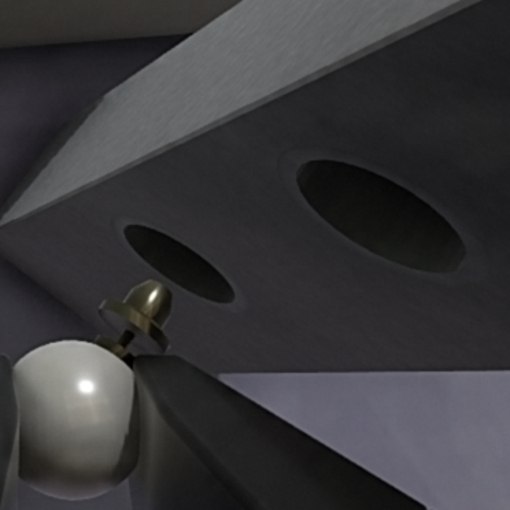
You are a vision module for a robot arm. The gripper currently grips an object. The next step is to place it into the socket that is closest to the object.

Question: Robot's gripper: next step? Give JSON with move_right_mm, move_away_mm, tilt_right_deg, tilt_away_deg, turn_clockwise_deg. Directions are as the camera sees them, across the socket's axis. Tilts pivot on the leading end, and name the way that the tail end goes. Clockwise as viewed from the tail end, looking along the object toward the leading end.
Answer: {"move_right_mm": 11.9, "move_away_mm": -6.0, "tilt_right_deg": 1, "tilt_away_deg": 0, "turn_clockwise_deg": 0}

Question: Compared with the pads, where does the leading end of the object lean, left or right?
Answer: right
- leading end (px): (162,286)
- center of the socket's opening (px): (378,217)
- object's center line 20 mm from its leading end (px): (30,479)
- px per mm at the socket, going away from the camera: 4.8
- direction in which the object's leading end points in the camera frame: [0.59, -0.76, 0.28]
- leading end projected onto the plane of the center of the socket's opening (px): (242,166)
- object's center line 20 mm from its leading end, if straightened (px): (32,480)
